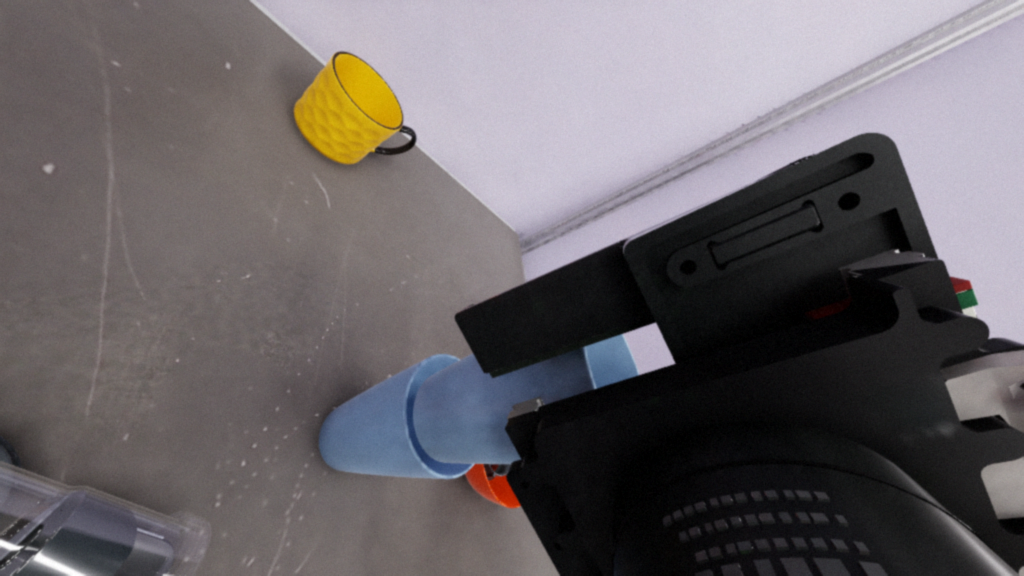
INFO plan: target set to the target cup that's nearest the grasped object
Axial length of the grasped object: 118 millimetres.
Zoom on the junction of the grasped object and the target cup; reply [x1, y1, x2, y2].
[300, 136, 740, 576]
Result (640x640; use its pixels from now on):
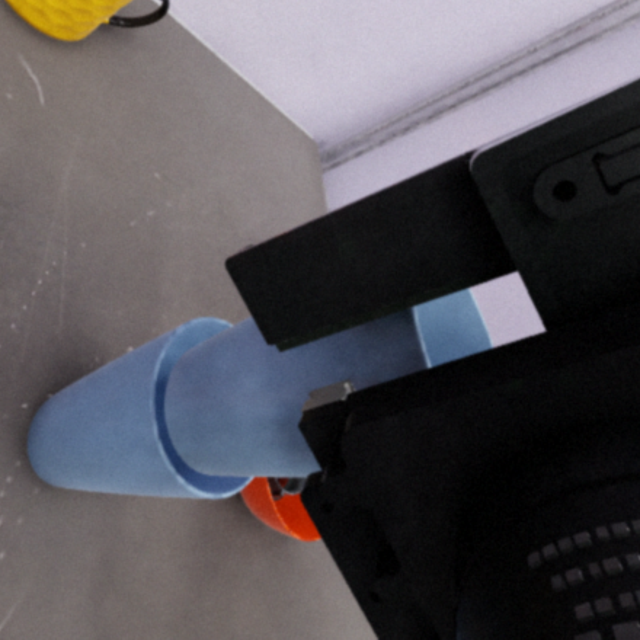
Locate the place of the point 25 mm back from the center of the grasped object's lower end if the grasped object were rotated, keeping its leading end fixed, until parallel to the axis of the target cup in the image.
(255, 396)
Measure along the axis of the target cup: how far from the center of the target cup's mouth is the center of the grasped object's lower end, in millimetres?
15.3 mm
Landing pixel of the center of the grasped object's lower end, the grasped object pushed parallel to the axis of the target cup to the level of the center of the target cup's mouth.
(188, 411)
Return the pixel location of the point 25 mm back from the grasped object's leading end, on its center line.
(254, 395)
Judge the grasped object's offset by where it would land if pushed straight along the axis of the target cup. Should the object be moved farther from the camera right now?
Yes
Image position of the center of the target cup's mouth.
(220, 400)
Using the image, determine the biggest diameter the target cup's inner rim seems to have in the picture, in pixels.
173
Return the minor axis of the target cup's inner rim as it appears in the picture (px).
114
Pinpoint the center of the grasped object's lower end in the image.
(212, 406)
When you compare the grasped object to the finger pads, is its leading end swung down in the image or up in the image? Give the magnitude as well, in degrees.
0 degrees
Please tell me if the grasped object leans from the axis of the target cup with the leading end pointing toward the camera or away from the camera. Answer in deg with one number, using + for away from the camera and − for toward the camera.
1
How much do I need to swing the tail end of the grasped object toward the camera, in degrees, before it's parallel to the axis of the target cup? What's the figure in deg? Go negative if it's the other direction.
-1
